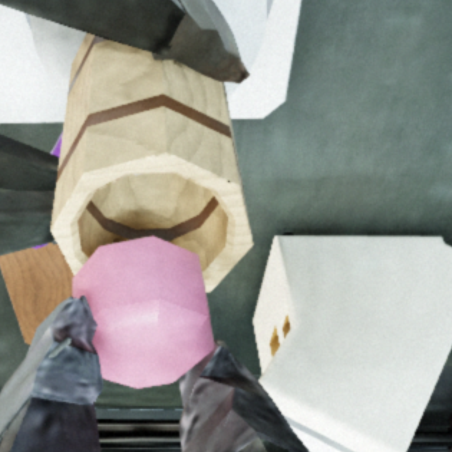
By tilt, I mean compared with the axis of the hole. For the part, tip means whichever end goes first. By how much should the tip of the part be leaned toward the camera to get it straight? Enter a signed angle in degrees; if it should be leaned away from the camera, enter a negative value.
-3.7°

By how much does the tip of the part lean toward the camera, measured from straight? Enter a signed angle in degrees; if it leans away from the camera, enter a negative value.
3.7°

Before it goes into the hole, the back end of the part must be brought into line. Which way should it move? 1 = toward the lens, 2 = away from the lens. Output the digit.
1

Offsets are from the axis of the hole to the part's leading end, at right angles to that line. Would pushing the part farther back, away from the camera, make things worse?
Yes

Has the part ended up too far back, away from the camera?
Yes

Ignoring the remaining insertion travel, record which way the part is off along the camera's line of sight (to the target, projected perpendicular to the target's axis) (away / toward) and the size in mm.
Away, 3 mm

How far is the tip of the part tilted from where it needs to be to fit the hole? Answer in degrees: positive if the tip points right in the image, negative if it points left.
-3.5°

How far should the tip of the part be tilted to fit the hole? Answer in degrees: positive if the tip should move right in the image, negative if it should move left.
+3.5°

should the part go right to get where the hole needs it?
yes
